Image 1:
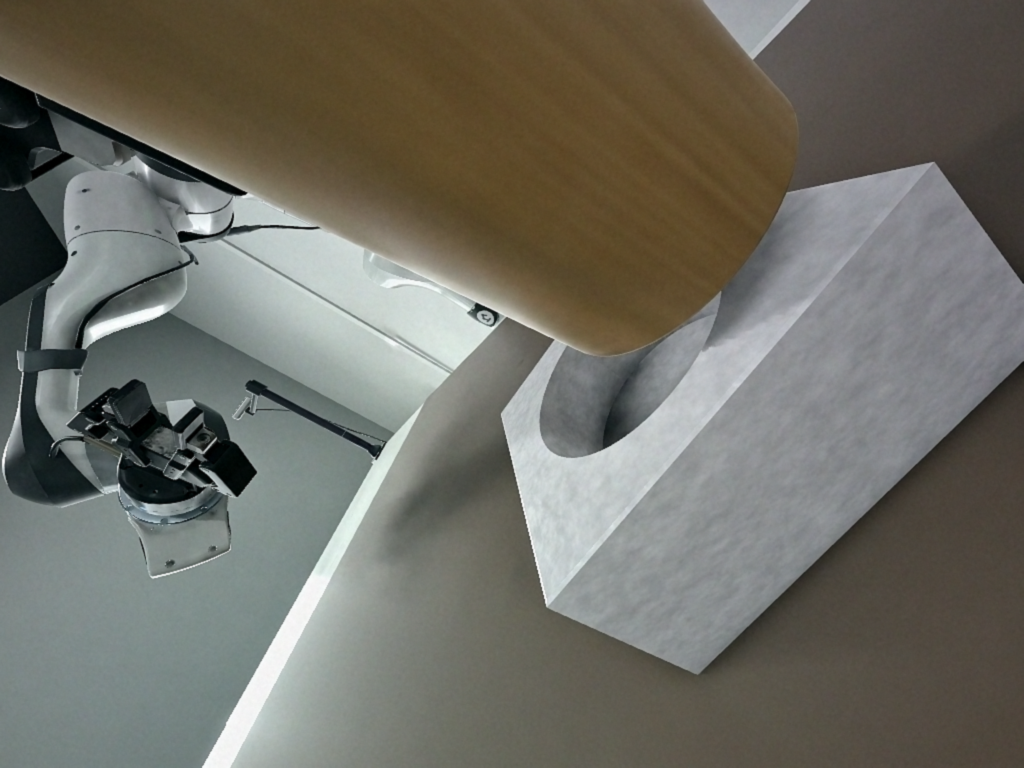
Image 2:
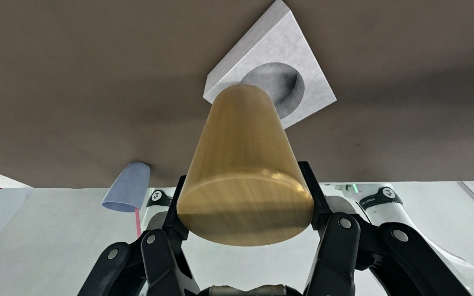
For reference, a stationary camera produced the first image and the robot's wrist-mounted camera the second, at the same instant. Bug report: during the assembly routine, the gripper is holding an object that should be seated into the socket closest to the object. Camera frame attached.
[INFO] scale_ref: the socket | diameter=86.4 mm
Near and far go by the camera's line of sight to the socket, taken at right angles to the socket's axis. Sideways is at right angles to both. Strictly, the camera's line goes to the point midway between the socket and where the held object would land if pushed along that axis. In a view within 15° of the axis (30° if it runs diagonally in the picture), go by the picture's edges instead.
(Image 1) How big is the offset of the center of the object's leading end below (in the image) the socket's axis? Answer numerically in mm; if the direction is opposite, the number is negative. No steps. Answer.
-35
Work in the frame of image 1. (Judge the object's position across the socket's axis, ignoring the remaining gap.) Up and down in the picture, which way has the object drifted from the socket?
Up
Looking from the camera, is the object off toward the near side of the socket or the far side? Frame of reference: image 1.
Near side
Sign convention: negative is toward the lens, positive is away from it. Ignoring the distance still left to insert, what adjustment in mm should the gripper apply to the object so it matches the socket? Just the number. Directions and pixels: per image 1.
9
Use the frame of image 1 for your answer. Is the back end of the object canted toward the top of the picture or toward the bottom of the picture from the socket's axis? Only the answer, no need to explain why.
down
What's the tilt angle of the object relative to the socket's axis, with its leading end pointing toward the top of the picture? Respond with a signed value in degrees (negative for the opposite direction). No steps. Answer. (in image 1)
6
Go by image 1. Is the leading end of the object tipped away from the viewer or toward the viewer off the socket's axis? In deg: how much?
12° away
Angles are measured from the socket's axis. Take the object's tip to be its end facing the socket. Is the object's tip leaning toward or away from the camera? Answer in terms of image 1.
It's leaning away from the camera.
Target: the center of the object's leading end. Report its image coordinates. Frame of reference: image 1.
(645, 232)
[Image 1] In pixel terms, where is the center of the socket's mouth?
(611, 351)
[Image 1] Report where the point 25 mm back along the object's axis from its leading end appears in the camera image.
(581, 186)
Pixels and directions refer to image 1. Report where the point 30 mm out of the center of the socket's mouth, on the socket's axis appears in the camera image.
(547, 304)
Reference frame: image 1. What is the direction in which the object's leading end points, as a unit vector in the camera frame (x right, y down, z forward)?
[0.85, 0.33, 0.42]
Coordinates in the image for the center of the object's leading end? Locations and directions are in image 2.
(242, 116)
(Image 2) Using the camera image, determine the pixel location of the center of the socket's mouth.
(269, 97)
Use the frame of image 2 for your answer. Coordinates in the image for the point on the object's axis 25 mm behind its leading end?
(242, 127)
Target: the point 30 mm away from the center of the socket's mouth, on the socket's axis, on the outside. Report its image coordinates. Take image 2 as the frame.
(272, 113)
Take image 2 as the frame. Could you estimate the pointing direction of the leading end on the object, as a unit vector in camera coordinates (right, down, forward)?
[0.02, -0.63, 0.78]
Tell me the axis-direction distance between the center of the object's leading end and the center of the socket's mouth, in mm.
22
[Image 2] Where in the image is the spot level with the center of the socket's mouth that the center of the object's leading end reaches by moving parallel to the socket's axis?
(242, 105)
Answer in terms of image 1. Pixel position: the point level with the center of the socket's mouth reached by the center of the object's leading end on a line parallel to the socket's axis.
(694, 275)
